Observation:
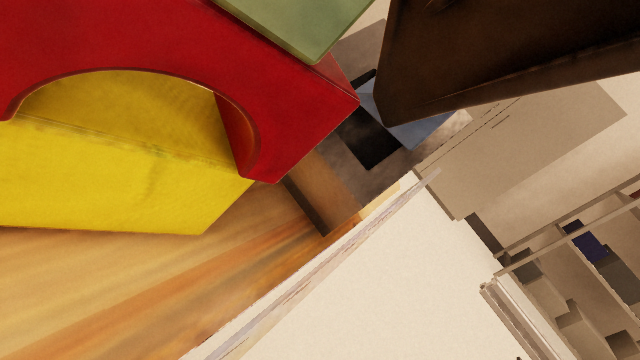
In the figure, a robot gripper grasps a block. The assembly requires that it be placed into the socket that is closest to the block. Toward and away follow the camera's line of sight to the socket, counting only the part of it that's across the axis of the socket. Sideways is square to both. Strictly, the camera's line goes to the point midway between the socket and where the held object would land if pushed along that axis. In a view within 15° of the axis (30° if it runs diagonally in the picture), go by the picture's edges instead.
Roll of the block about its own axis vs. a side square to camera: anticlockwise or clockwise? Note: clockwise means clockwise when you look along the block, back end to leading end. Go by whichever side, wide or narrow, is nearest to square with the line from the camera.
clockwise

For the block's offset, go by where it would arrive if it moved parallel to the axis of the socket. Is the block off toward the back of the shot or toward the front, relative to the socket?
Toward the back

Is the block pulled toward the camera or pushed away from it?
pushed

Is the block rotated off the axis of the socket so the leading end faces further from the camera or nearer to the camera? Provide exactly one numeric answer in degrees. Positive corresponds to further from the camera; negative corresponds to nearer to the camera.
-8

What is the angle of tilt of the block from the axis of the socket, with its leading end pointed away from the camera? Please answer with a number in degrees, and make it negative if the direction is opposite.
-8

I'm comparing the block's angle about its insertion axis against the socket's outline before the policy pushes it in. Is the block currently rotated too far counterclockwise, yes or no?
Yes.

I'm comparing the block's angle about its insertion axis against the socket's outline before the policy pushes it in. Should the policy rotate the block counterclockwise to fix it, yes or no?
No.
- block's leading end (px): x=402, y=104
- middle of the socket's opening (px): x=371, y=116
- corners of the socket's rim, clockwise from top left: x=312, y=103, x=374, y=67, x=426, y=128, x=367, y=171
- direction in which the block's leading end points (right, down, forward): [-0.30, 0.45, 0.84]
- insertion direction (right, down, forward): [-0.24, 0.34, 0.91]
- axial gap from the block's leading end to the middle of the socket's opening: 3.1 mm
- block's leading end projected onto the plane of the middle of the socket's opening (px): x=398, y=109
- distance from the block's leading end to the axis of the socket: 11.6 mm
